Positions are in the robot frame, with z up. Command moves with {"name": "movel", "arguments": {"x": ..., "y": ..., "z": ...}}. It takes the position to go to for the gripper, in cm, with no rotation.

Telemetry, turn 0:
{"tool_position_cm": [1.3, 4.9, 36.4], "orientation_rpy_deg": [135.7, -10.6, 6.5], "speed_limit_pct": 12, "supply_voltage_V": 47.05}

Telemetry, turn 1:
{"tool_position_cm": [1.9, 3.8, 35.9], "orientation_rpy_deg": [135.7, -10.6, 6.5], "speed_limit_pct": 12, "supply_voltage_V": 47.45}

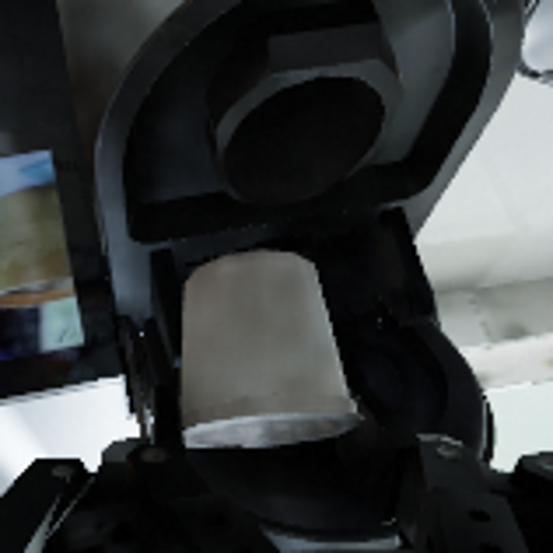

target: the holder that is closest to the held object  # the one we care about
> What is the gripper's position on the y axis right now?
3.8
